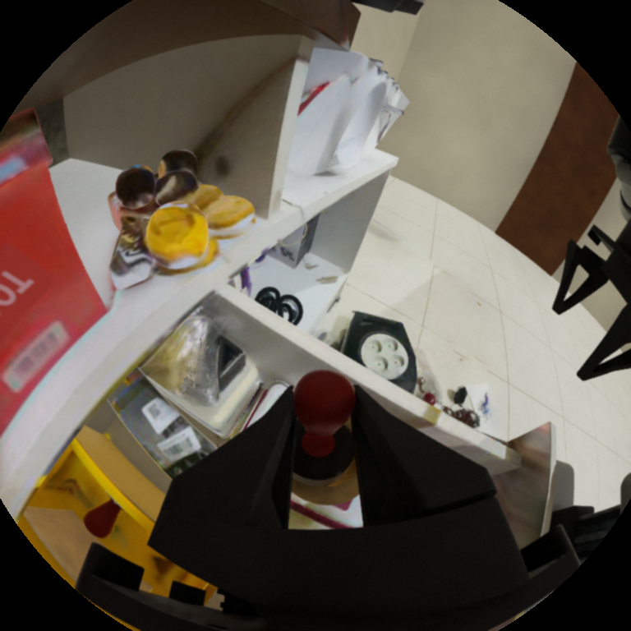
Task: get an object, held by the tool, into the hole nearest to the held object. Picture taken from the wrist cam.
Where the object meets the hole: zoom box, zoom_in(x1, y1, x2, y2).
zoom_in(220, 360, 400, 540)
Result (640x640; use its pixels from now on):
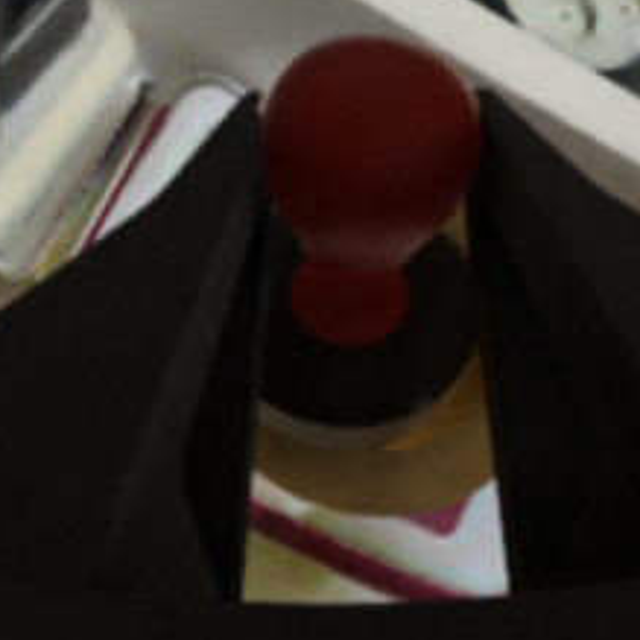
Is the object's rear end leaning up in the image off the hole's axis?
yes
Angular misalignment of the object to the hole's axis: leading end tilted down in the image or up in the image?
down
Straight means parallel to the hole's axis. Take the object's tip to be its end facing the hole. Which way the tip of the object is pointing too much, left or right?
It points too much to the right.
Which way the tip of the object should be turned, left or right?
It should be turned to the left.
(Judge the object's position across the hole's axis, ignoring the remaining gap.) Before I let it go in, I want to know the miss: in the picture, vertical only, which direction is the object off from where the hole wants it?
Down
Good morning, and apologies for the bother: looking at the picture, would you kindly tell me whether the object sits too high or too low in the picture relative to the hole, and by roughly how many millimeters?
Too low, by 2.5 mm
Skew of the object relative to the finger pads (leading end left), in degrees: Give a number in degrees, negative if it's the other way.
3
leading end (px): (343, 333)
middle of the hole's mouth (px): (387, 329)
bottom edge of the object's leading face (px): (345, 450)
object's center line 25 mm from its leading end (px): (352, 270)
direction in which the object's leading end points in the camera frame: [-0.05, 0.82, 0.58]
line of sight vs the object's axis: 23°
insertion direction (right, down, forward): [-0.21, 0.63, 0.74]
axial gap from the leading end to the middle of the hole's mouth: 8.9 mm
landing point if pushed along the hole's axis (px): (333, 340)
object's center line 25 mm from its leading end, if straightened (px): (380, 309)
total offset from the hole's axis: 10.5 mm
